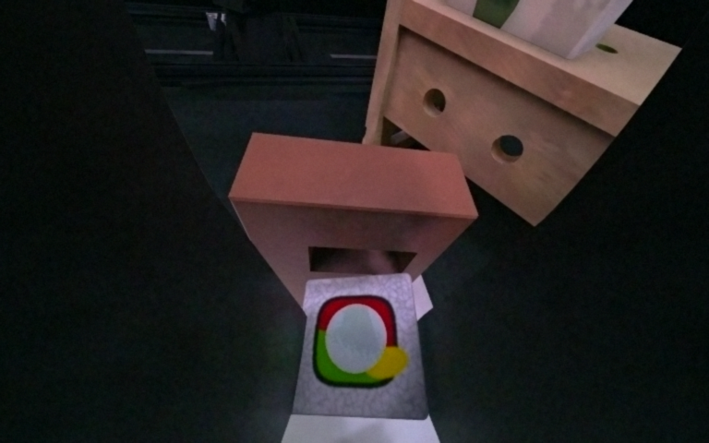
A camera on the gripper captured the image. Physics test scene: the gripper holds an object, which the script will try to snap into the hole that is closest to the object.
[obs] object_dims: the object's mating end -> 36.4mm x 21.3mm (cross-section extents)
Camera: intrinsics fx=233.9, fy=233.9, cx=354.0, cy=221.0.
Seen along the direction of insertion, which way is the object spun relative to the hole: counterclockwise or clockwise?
It's spun counterclockwise.
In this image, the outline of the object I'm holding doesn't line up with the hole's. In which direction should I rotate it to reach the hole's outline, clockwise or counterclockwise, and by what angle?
Clockwise, 19°.
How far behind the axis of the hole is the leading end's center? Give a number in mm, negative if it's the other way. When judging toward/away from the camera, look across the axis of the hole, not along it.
3.5
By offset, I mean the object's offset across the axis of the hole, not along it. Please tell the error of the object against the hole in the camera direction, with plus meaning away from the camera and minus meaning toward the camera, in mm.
+3.5 mm
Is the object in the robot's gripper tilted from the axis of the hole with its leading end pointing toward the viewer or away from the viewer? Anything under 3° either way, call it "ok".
ok
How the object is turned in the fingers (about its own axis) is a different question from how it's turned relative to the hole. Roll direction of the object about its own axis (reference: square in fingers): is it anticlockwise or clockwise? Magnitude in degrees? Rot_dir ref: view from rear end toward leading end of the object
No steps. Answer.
Anticlockwise, 13°
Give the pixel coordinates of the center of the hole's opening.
(359, 262)
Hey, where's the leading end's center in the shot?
(361, 286)
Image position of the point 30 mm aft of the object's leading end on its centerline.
(362, 383)
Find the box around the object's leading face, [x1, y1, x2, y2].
[305, 272, 411, 297]
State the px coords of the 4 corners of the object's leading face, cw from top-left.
(305, 279), (410, 272), (411, 292), (324, 297)
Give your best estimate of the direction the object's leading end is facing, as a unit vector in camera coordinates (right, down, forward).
[0.01, -0.83, 0.56]
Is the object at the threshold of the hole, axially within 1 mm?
No
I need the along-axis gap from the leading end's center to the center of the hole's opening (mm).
7.9 mm
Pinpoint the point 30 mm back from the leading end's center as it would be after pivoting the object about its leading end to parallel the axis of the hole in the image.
(363, 383)
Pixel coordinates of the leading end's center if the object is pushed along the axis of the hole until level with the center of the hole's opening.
(361, 266)
